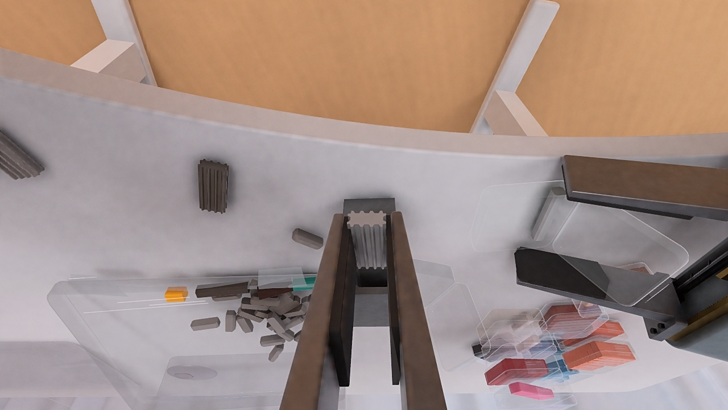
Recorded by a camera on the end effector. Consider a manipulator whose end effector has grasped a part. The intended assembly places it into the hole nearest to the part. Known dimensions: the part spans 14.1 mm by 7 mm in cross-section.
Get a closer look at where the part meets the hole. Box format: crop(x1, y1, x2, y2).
crop(310, 160, 460, 310)
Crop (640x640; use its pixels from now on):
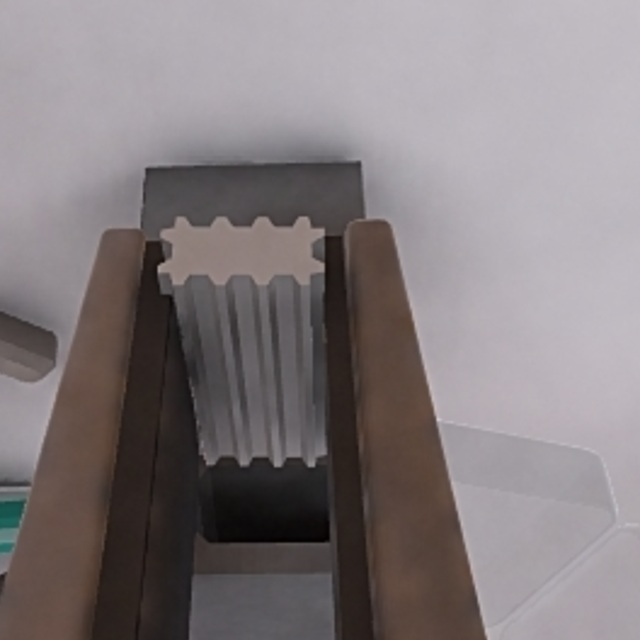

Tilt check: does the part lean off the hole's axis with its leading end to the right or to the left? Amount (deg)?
1° right

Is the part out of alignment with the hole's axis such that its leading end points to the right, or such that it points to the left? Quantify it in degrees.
1° right

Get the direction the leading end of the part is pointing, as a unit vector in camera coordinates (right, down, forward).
[0.06, 0.59, 0.81]

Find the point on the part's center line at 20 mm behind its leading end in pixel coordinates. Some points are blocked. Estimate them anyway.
(251, 343)

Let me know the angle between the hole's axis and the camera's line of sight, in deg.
30

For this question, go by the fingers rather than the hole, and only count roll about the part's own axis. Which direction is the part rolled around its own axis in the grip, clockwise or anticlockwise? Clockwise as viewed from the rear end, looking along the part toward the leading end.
clockwise

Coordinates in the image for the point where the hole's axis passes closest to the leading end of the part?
(266, 435)

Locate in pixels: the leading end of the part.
(260, 435)

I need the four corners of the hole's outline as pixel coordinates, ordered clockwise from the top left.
(197, 466), (342, 464), (346, 542), (194, 544)

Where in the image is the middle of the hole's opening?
(270, 503)

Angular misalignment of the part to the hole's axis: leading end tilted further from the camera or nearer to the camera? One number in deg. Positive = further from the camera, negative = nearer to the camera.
7

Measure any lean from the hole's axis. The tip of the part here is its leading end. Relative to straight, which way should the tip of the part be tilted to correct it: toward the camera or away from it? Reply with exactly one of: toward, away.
toward

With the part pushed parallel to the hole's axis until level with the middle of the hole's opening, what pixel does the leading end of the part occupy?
(265, 504)
